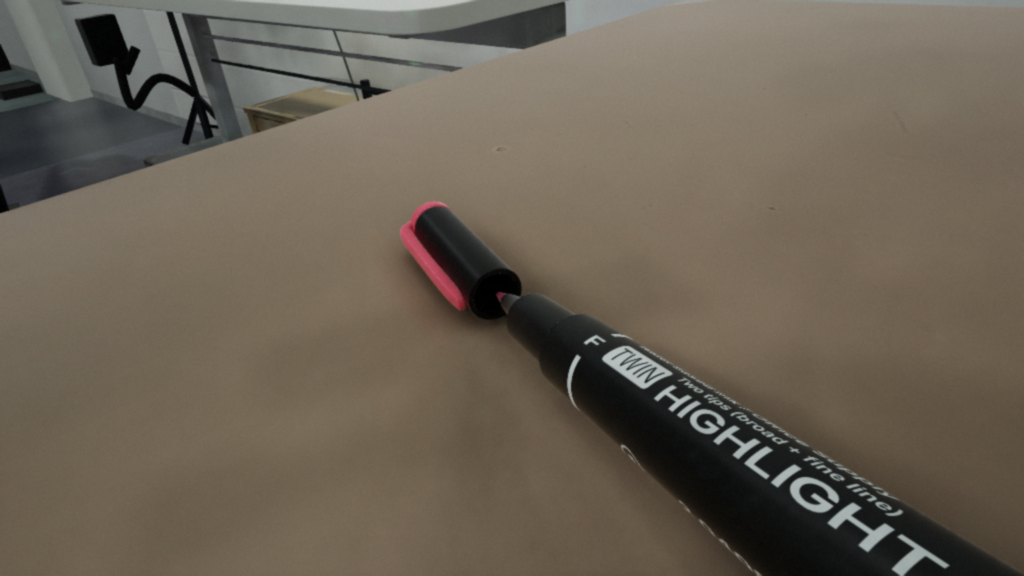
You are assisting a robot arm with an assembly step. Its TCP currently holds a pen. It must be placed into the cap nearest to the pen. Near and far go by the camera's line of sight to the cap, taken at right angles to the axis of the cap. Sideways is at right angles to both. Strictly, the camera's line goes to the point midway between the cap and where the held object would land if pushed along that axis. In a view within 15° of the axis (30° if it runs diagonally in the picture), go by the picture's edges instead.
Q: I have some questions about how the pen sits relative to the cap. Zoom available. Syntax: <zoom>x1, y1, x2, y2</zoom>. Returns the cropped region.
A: <zoom>390, 240, 580, 430</zoom>
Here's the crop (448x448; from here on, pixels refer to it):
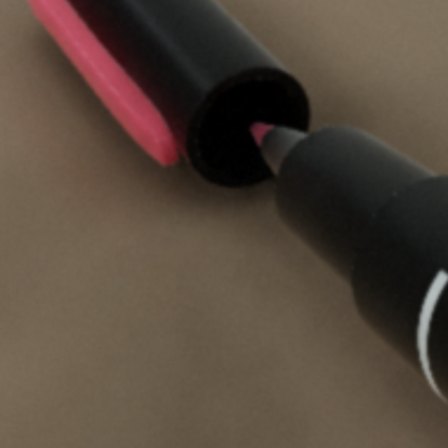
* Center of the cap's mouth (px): (250,129)
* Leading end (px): (254,127)
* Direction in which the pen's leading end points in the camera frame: [-0.35, -0.24, 0.91]
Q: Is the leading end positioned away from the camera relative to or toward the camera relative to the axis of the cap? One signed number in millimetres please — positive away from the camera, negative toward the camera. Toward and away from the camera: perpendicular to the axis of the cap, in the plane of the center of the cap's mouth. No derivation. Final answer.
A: -2
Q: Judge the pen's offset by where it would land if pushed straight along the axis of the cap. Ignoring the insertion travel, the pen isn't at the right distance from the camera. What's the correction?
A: Move it farther from the camera.
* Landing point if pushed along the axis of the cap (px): (240,111)
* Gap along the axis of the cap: 3 mm
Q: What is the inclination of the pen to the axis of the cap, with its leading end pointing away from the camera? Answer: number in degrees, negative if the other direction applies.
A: 14
